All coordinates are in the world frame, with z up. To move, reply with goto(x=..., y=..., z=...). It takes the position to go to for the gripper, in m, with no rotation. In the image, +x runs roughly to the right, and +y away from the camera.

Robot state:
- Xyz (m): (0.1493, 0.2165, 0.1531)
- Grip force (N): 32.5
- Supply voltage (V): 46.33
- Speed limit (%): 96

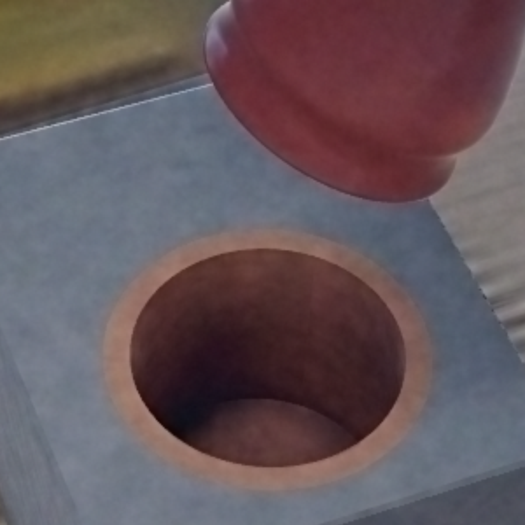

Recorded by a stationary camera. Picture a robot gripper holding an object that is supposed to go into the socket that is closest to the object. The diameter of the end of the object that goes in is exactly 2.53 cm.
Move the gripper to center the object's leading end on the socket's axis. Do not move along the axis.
goto(x=0.1458, y=0.2175, z=0.1531)
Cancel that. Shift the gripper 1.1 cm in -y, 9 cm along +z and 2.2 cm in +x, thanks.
goto(x=0.1713, y=0.2055, z=0.2431)
